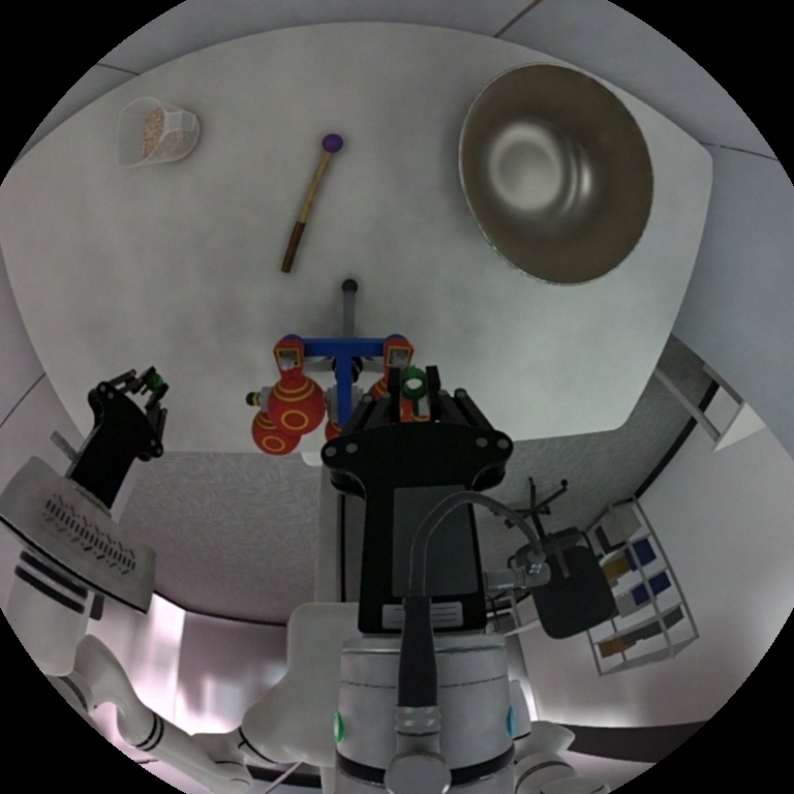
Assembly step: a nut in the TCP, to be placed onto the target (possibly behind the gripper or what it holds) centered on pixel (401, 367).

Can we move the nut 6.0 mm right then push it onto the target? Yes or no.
No. That move goes the wrong way. Swing the nut's tail end 3.7 degrees right and 8.4 degrees away from the camera, pivoting on its leading end. Shift the nut 6.0 mm left. Then guide it straight on.
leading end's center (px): [413, 379]
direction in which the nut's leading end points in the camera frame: [0.00, -0.52, 0.85]
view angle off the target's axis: 34.1 degrees
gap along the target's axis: 18.8 mm
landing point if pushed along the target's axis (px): [409, 363]
